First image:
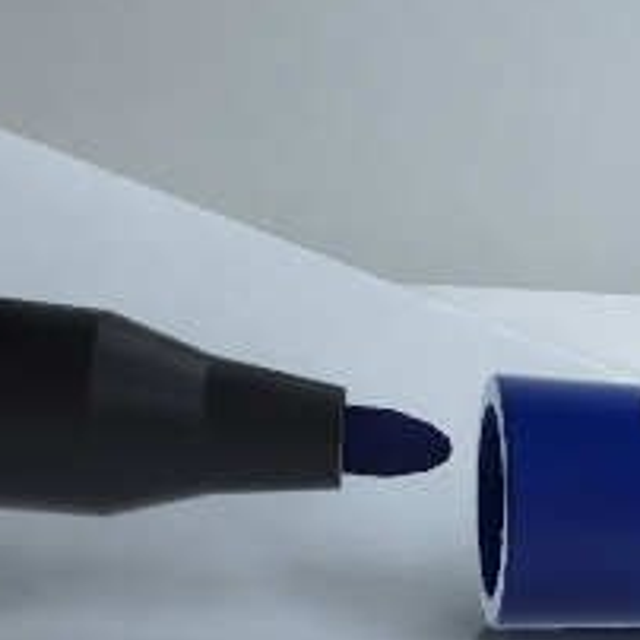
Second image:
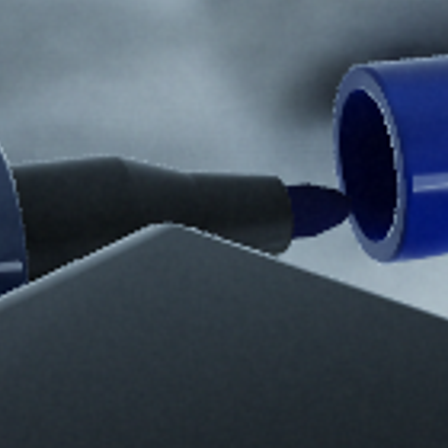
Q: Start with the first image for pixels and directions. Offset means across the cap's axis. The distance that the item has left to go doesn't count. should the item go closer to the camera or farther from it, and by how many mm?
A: farther from the camera, 1.5 mm

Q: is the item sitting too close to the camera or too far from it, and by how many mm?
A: too close to the camera, 1.5 mm

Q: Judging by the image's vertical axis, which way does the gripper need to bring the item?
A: Down

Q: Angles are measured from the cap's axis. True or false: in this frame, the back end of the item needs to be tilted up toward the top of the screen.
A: False

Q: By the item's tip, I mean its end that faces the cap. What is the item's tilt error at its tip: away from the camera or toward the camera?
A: The tip is off by 4° toward the camera.

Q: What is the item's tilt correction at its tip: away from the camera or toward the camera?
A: The tip needs 4° away from the camera.
